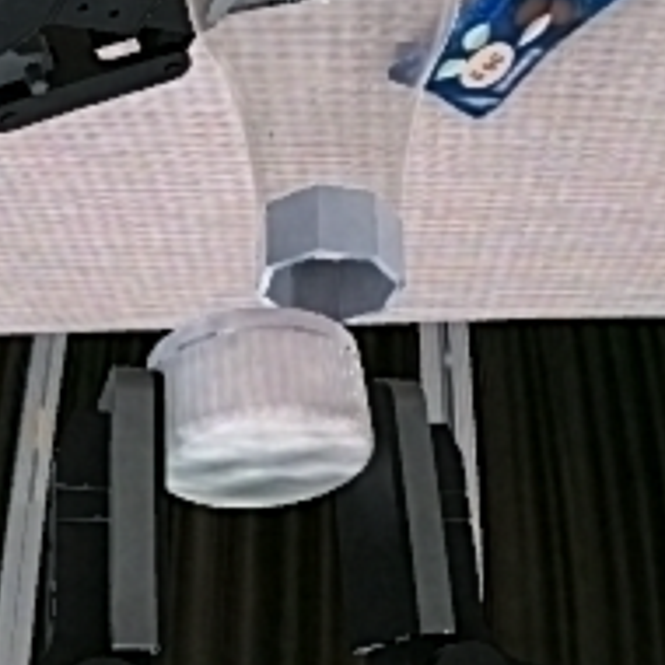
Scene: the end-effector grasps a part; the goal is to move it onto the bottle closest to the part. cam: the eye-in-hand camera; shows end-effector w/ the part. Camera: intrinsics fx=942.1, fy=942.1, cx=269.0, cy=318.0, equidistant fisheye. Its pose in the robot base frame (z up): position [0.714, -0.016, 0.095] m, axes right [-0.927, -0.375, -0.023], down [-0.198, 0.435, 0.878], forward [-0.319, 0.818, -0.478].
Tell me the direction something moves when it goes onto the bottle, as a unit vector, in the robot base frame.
[0.00, 0.00, -1.00]
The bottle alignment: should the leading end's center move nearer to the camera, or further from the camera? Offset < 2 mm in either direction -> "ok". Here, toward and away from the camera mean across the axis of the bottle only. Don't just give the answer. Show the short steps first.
Leading end at (252, 365), bottle at (329, 290)
Gap along the axis ≈ 21.8 mm
Pushed straight on, it lands at (256, 241)
Its miss has a component of 47.4 px nearer to the camera
Scale that way ≈ 3.16 px/mm
Offset = 47.4 / 3.16 = 15.0 mm
Answer: Further
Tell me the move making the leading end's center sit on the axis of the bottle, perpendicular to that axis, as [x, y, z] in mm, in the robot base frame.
[-17.1, 9.0, 0.0]
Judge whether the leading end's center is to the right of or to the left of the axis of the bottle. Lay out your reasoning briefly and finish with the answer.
Leading end at (252, 365), bottle at (329, 290)
Gap along the axis ≈ 21.8 mm
Pushed straight on, it lands at (256, 241)
Its miss has a component of 73.6 px to the left
Scale that way ≈ 6.02 px/mm
Offset = 73.6 / 6.02 = 12.2 mm
Answer: Left
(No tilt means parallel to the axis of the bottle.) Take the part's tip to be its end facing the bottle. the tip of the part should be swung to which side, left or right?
right
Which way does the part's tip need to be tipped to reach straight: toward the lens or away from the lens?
Toward the lens, by 4°.
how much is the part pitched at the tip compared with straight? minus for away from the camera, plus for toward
-4°
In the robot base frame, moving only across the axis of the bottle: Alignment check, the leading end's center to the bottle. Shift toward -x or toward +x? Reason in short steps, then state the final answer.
Move to the right ≈ 12.2 mm, along [-0.92, -0.39, 0.00]
Move further from the camera ≈ 15.0 mm, along [-0.39, 0.92, 0.00]
x: 12.2 × -0.92 + 15.0 × -0.39 = -17.1 mm
Answer: -x
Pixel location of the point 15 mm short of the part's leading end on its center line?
(262, 456)
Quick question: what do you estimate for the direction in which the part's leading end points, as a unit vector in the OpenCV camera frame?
[-0.10, -0.83, 0.54]
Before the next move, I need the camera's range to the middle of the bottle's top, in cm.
16.3 cm
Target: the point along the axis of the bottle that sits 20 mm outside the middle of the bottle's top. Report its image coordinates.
(330, 396)
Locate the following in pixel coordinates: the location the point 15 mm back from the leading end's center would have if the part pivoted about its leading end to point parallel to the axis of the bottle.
(249, 460)
